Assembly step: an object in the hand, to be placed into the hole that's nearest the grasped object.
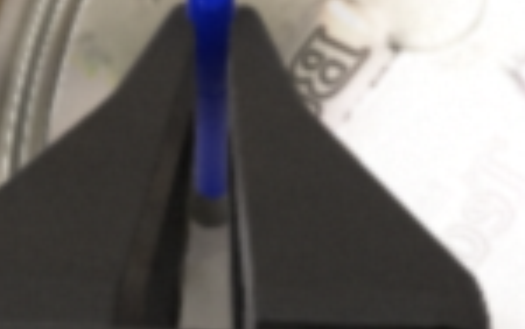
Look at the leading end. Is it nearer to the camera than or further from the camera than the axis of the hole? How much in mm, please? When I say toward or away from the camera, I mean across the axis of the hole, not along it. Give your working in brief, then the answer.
Leading end at (214, 182), hole at (210, 210)
Gap along the axis ≈ 5.4 mm
Pushed straight in, it lands at (209, 200)
Its miss has a component of 9.4 px further from the camera
Scale that way ≈ 5.02 px/mm
Offset = 9.4 / 5.02 = 1.9 mm
=> further, 1.9 mm
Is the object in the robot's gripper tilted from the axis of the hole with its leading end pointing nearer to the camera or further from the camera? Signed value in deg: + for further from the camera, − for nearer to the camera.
10
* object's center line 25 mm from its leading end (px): (212, 108)
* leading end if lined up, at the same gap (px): (215, 192)
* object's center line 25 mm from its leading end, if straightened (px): (236, 87)
